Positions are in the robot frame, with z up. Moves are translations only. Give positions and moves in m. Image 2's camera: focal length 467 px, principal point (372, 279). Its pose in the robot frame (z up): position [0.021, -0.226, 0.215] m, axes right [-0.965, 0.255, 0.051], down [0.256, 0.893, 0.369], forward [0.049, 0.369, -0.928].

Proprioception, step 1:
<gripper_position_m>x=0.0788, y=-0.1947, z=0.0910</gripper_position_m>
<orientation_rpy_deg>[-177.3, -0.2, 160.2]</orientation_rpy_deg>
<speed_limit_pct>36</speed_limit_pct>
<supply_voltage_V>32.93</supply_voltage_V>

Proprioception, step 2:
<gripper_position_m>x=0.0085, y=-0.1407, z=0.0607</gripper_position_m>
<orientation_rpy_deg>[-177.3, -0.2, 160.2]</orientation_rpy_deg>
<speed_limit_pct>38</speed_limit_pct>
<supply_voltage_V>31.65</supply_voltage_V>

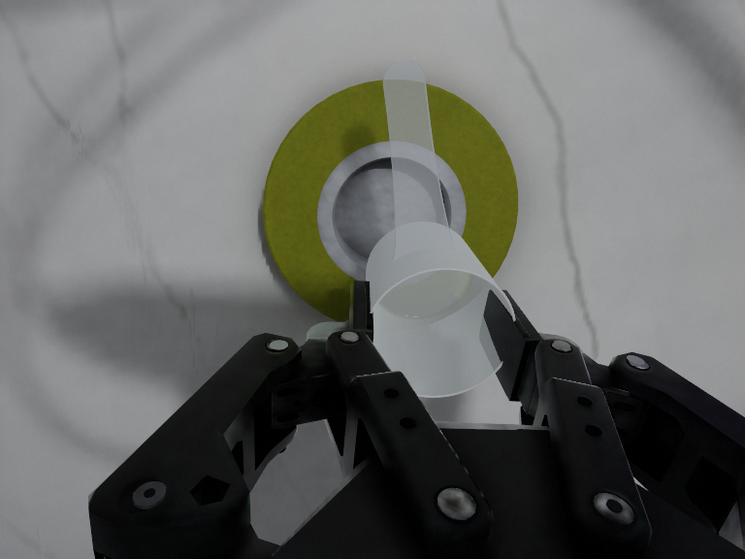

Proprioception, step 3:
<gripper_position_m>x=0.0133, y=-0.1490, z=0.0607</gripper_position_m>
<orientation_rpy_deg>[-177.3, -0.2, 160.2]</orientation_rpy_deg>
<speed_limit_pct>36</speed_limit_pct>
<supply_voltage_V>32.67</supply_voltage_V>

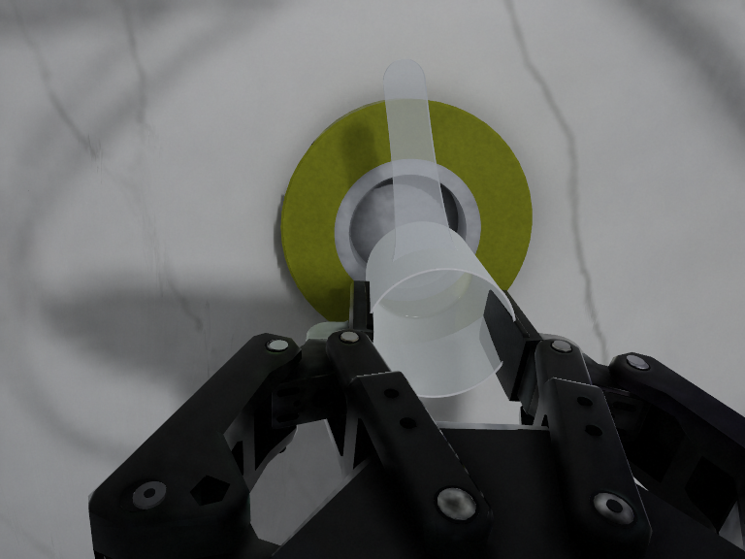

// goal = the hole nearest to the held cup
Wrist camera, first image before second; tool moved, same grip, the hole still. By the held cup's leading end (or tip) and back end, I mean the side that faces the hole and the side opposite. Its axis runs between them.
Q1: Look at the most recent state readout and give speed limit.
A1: 36%
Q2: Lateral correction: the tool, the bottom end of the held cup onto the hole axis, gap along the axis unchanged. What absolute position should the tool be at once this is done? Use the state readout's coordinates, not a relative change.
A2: x=0.0135, y=-0.1616, z=0.0607
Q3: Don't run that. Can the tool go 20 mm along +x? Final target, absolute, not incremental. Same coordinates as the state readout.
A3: x=0.0333, y=-0.1490, z=0.0607
